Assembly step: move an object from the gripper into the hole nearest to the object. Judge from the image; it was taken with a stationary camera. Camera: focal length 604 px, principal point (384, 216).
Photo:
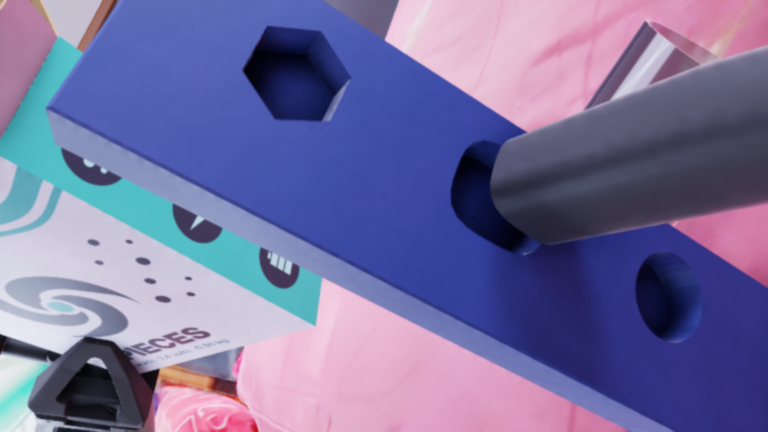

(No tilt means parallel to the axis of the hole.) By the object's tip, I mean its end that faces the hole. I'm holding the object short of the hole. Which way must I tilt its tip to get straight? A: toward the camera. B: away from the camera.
B
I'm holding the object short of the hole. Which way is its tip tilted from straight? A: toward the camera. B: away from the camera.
A
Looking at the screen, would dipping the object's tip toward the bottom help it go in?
Yes
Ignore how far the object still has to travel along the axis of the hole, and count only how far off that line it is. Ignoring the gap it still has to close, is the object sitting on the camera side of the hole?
No
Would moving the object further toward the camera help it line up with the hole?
Yes
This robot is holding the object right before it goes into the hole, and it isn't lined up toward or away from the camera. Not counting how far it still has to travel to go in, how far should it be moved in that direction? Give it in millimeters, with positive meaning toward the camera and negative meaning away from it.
+4 mm
